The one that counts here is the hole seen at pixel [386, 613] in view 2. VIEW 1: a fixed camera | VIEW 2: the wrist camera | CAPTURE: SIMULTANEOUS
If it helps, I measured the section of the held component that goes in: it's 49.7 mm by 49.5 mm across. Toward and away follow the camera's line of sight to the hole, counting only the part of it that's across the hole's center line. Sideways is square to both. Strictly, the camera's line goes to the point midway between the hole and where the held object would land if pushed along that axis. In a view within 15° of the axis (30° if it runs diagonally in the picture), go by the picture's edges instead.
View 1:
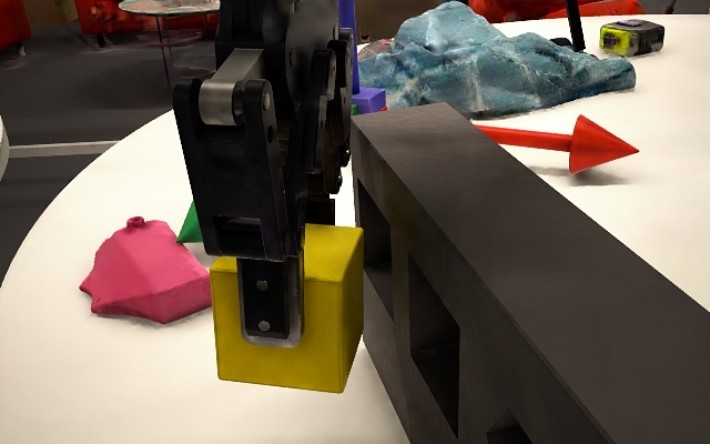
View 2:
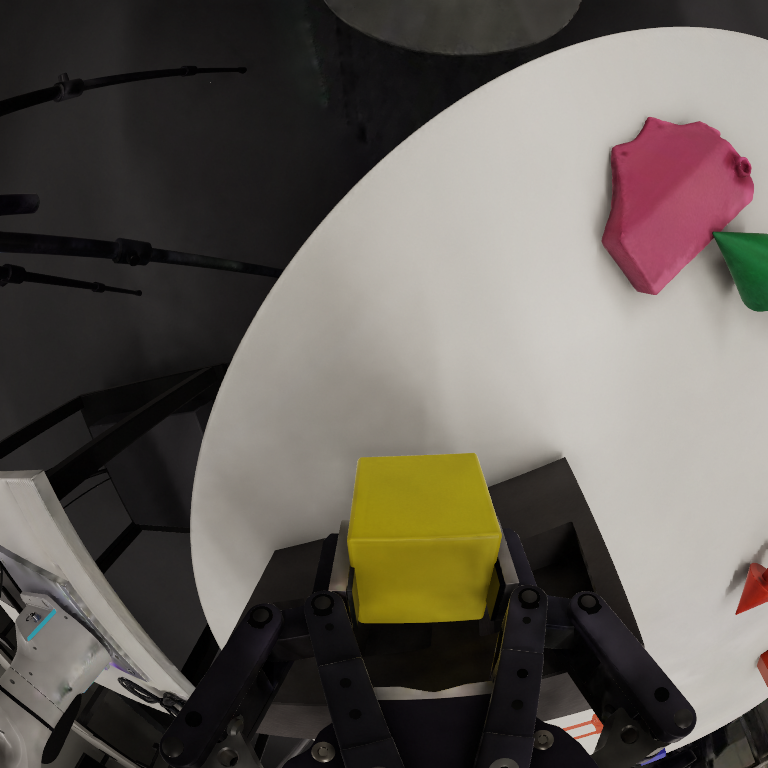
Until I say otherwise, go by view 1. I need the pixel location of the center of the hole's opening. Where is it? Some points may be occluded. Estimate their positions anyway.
[432, 342]

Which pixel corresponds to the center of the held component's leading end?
[355, 308]

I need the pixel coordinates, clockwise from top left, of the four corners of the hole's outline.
[407, 250], [460, 327], [458, 442], [410, 354]

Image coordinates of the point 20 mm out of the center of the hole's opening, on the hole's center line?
[380, 354]

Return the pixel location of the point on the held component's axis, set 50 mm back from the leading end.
[234, 296]

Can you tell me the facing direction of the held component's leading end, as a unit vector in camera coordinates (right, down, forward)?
[0.98, 0.08, -0.16]

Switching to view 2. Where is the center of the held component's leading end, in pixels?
[418, 578]

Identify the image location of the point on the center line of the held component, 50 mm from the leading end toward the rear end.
[421, 491]

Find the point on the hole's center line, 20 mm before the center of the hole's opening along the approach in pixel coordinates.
[367, 589]

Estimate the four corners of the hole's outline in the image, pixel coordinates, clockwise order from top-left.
[352, 585], [436, 565], [430, 647], [331, 659]

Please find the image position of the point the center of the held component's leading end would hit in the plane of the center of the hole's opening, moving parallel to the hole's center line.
[438, 606]

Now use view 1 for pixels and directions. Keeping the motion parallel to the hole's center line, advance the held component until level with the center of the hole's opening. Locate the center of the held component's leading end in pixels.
[407, 297]

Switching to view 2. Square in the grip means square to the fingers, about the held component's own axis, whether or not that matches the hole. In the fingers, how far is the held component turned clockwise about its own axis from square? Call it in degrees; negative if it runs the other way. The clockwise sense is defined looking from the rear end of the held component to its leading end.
+0.3

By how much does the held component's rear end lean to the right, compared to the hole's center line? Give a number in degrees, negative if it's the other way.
+19.7

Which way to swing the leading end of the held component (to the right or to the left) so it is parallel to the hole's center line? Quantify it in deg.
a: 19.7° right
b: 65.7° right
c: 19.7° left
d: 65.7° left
a

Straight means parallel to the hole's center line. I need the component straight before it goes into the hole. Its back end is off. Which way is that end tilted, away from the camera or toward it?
Toward the camera.

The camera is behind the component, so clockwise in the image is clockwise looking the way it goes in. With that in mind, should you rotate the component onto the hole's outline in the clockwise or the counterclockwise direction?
Rotate it in the clockwise direction.

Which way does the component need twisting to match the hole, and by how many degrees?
Clockwise, 6.2°

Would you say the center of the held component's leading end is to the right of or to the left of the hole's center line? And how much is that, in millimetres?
Right, 22 mm

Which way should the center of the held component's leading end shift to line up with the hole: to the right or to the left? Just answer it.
Left

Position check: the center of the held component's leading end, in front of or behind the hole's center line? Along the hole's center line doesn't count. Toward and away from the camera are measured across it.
In front

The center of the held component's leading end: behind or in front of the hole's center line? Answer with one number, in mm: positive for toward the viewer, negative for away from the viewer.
+17

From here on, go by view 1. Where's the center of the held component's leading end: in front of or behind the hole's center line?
Behind

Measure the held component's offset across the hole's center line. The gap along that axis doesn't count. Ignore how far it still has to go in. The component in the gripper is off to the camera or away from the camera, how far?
Away from the camera, 20 mm.
